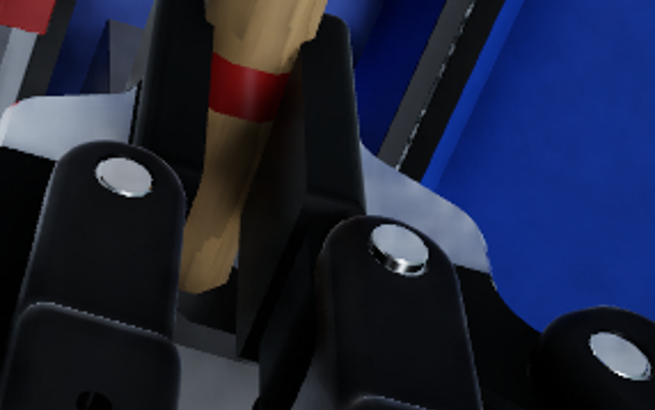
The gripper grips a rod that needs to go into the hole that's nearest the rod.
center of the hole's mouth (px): (210, 290)
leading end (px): (173, 265)
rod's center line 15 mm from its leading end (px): (211, 155)
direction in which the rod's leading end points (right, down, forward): [-0.27, 0.91, 0.32]
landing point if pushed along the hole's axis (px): (170, 273)
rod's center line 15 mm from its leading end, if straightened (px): (217, 159)
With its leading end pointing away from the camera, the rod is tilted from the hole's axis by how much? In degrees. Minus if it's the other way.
-1.2
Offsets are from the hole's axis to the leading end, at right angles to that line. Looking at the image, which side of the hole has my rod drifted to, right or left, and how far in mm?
Left, 5 mm
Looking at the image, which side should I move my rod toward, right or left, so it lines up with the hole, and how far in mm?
Right, 5 mm
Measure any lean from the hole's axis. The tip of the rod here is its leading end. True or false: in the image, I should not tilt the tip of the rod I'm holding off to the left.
False
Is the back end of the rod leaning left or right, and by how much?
Left, 3.2°
